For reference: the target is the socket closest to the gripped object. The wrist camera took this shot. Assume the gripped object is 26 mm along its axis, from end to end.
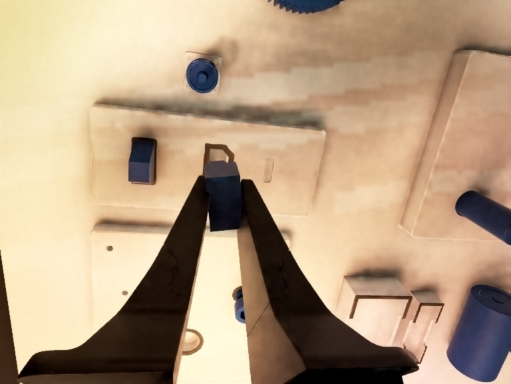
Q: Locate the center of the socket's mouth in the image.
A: (218, 166)
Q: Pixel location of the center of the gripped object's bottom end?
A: (220, 179)
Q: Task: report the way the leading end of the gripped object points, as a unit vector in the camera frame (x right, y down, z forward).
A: [-0.14, -0.37, 0.92]
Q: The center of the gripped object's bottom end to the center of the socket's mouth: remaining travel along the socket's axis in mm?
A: 34 mm
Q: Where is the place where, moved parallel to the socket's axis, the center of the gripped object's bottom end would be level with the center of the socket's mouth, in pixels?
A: (217, 156)
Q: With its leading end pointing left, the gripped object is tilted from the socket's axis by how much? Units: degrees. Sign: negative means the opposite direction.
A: 0
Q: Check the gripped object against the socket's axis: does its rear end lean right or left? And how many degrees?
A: 0°
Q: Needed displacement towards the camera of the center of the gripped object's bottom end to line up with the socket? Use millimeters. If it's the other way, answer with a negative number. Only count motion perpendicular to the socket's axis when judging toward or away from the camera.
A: -6
